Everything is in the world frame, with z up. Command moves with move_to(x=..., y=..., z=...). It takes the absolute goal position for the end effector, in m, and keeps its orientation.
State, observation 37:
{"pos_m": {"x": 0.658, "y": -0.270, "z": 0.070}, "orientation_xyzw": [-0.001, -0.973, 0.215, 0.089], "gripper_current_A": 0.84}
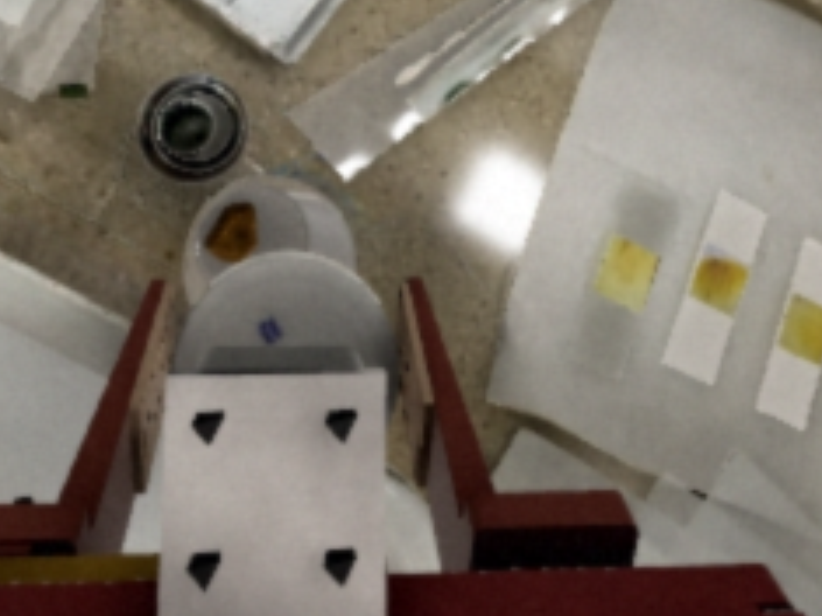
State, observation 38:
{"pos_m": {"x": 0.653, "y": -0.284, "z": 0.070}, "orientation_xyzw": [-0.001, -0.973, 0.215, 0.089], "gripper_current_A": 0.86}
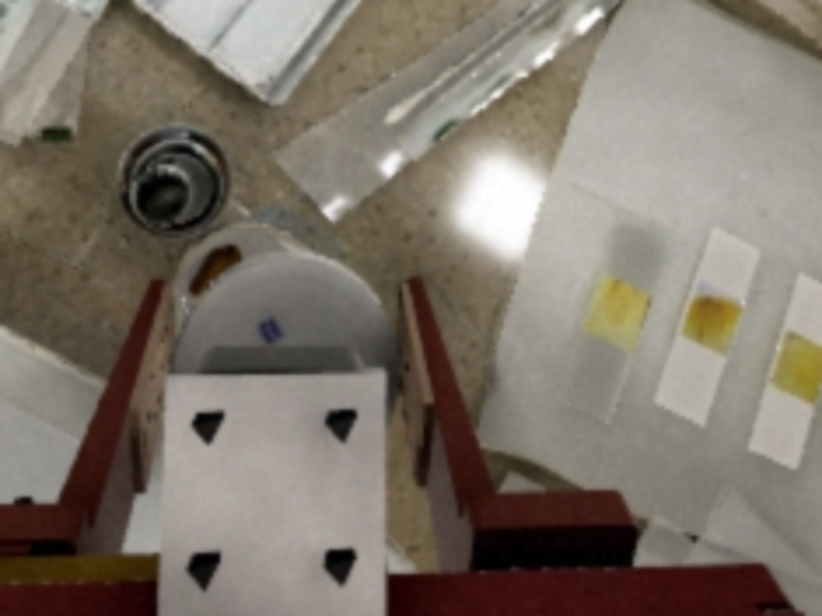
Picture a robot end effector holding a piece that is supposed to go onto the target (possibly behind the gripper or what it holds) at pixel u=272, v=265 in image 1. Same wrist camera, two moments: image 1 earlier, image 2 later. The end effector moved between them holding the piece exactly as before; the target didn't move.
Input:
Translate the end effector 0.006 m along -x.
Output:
move_to(x=0.647, y=-0.284, z=0.070)

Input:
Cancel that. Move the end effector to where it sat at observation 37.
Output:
move_to(x=0.658, y=-0.270, z=0.070)
